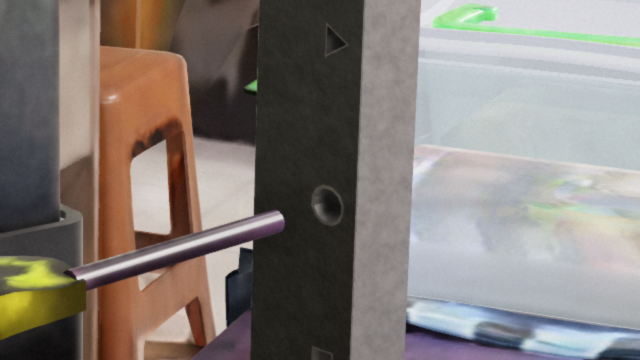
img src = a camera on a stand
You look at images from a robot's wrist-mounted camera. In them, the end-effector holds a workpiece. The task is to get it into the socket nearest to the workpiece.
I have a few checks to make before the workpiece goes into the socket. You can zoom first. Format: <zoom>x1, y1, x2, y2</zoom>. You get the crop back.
<zoom>160, 130, 350, 320</zoom>
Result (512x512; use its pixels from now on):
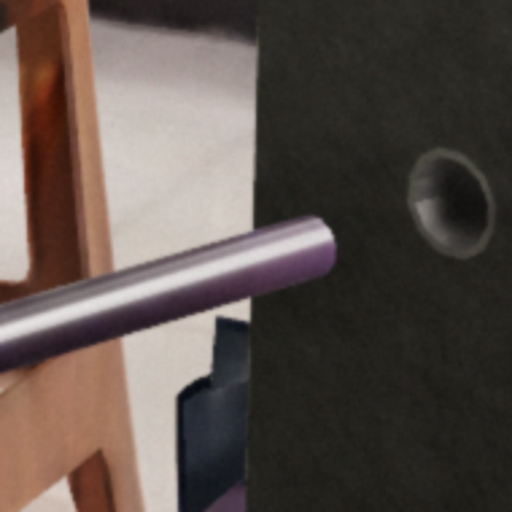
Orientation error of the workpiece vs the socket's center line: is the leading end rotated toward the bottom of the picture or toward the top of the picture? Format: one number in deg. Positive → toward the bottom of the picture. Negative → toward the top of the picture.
-0.8
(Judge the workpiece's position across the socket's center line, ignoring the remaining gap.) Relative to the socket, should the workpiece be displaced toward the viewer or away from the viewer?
Toward the viewer
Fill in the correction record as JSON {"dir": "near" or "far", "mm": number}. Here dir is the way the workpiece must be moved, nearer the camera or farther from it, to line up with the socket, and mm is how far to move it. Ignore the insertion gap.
{"dir": "near", "mm": 7.4}
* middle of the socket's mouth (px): (451, 203)
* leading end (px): (313, 245)
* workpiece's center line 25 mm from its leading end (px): (176, 290)
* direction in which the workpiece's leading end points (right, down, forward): [0.65, -0.20, 0.73]
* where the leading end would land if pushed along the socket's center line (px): (410, 216)
